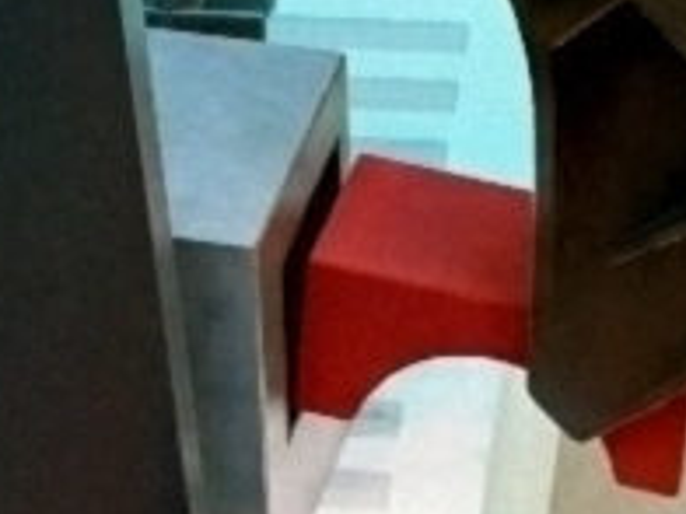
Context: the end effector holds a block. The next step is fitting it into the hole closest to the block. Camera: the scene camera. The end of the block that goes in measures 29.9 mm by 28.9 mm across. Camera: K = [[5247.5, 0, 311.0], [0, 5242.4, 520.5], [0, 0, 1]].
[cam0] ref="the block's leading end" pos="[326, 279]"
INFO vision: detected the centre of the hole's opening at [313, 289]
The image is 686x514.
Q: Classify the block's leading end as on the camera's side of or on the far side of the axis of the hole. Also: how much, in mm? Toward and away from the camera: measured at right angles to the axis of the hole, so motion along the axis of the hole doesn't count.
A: Unclear from this view: somewhere between 8.0 mm to the camera's side and 2.0 mm to the far side. A closer look or another angle would help.
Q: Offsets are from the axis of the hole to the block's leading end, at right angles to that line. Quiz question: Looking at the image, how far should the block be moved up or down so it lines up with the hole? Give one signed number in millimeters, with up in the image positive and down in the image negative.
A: -1.7 mm
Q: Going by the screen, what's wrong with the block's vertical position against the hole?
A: It's high
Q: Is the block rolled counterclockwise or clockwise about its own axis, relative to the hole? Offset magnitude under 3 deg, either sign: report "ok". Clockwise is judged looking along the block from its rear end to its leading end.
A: ok
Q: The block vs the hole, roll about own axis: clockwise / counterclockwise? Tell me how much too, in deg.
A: clockwise, 1 deg
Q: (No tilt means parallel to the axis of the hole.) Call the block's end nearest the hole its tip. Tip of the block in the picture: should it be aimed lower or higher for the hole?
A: lower
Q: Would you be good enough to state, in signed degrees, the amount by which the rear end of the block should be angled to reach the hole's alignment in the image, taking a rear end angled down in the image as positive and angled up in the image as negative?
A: -5°
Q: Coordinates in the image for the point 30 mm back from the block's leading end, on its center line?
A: [516, 322]
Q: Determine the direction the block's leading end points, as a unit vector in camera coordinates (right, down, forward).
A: [-0.96, -0.22, 0.16]
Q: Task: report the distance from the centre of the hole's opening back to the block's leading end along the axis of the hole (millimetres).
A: 2.0 mm
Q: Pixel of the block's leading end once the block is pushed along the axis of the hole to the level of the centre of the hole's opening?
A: [313, 277]
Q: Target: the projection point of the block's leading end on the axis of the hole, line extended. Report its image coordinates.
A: [326, 290]
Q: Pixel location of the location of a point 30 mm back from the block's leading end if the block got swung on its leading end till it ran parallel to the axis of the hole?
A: [518, 305]
